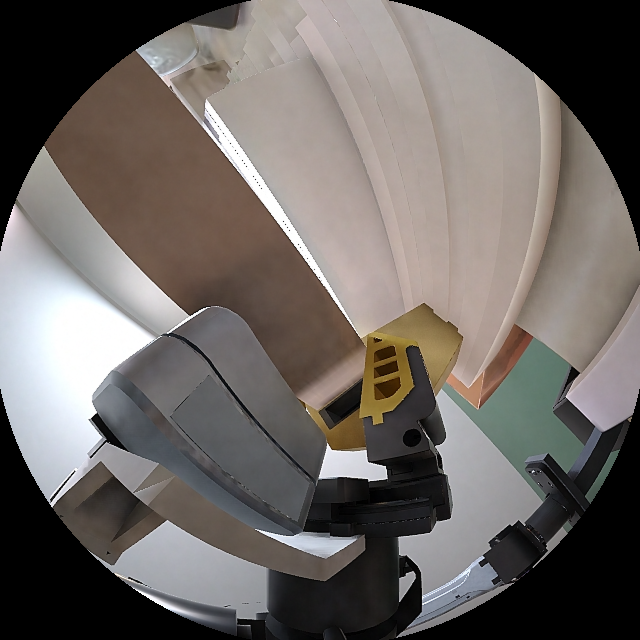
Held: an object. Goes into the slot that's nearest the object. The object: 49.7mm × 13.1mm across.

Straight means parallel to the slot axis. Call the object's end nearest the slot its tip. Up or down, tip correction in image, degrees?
Up 9°
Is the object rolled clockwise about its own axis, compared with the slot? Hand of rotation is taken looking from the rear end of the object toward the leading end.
Yes
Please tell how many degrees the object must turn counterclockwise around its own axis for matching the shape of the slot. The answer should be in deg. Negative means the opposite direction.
2
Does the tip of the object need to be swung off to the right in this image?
No.
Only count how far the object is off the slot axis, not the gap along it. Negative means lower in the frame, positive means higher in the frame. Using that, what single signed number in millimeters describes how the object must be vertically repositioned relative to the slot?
-5.0 mm
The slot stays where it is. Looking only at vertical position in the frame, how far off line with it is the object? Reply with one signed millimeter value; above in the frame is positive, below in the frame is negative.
+5.0 mm
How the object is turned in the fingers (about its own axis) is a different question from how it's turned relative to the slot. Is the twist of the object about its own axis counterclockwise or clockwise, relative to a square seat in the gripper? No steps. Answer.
Counterclockwise
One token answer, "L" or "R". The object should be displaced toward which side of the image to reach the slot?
R
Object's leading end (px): (343,381)
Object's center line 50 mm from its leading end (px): (300,339)
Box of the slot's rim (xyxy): [324, 365, 391, 424]
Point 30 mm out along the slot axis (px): (344,382)
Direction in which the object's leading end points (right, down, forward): [0.51, 0.61, 0.61]
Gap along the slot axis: 18.4 mm
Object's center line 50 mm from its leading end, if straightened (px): (309,349)
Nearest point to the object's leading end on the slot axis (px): (349,388)
